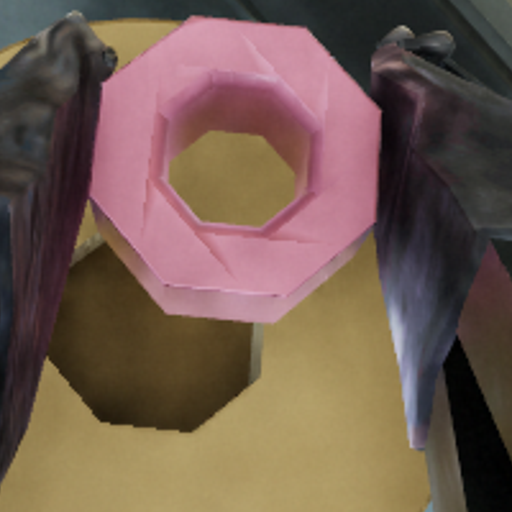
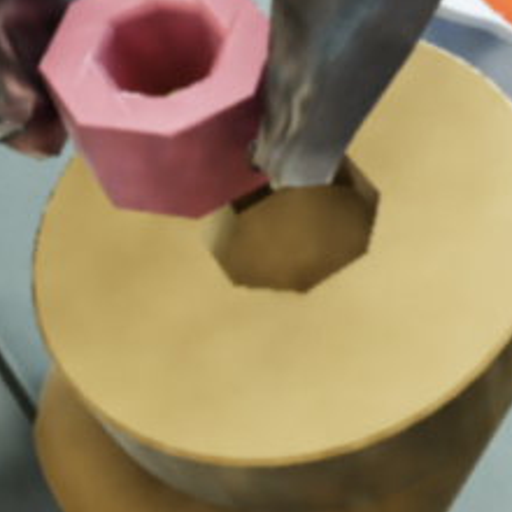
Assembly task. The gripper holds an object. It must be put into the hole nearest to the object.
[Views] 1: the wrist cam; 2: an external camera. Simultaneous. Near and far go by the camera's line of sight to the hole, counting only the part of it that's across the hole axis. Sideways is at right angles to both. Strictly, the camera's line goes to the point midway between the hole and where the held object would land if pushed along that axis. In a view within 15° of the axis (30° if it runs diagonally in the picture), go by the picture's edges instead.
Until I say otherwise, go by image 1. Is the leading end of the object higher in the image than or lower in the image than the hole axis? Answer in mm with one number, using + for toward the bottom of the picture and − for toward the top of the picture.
-7
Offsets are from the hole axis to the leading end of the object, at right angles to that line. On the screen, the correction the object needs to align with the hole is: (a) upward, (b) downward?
(b) downward
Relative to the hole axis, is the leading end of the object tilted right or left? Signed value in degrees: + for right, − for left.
5
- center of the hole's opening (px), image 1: [156, 322]
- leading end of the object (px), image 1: [230, 196]
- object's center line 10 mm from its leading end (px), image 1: [235, 163]
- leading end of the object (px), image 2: [188, 135]
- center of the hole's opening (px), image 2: [291, 216]
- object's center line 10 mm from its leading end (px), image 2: [166, 68]
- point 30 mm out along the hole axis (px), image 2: [223, 49]
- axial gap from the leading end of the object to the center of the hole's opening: 24 mm
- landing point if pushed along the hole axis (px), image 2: [250, 261]
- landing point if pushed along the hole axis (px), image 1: [197, 257]
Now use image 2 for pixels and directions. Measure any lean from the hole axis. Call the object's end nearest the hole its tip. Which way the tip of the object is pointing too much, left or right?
It points too much to the left.
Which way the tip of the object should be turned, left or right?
It should be turned to the right.
